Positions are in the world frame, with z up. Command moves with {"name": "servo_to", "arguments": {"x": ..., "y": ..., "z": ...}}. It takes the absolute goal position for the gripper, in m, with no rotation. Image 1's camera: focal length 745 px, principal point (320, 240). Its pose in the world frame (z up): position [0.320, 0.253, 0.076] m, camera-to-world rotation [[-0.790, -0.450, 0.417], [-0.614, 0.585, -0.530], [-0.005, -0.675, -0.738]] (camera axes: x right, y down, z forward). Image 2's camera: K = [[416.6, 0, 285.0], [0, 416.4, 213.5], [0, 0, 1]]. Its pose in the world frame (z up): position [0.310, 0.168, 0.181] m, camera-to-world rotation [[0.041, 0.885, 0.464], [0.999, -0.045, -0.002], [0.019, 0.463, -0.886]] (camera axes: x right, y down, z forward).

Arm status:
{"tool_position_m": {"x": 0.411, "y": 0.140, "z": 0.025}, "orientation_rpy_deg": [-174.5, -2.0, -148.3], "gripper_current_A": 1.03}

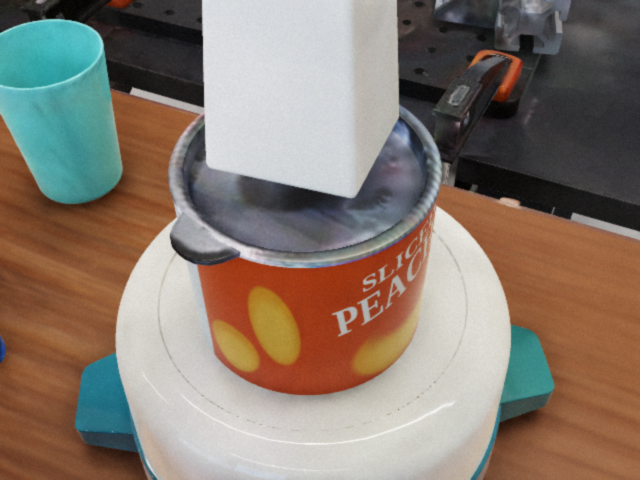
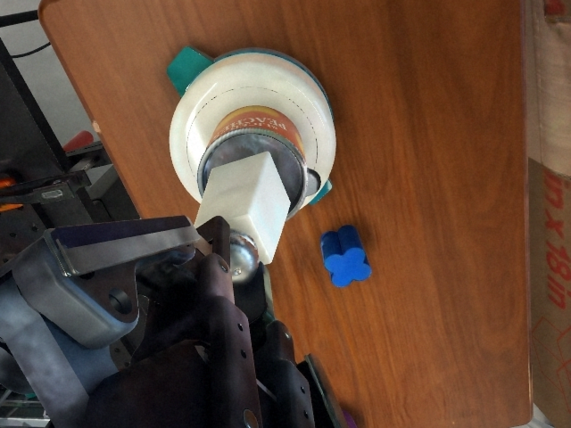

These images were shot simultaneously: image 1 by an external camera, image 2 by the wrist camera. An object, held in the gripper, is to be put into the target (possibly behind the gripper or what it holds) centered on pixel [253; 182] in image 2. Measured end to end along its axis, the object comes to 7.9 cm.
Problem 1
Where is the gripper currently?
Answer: {"x": 0.411, "y": 0.140, "z": 0.025}

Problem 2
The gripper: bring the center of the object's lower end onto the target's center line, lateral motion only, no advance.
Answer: {"name": "servo_to", "arguments": {"x": 0.411, "y": 0.140, "z": 0.025}}

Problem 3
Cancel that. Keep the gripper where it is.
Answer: {"name": "servo_to", "arguments": {"x": 0.411, "y": 0.140, "z": 0.025}}
